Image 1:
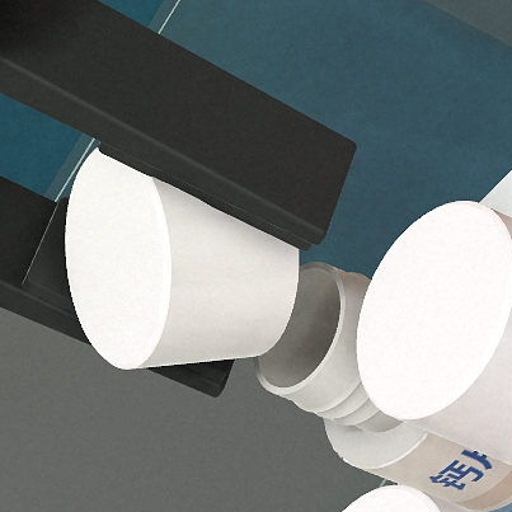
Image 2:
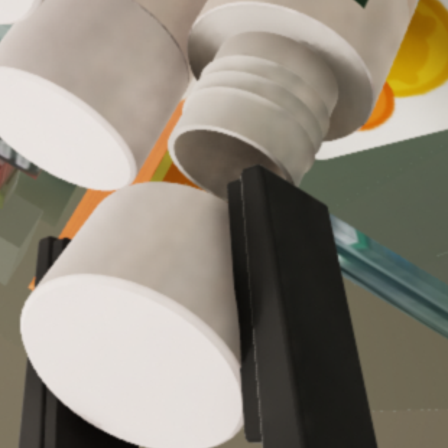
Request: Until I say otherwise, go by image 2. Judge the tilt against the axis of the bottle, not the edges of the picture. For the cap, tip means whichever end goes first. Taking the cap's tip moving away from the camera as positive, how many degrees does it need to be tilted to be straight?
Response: -24.4°
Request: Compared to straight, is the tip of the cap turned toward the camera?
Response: No
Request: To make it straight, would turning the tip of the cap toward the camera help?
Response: Yes
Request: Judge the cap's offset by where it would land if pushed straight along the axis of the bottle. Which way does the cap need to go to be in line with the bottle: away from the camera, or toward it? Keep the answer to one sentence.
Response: It needs to go toward the camera.
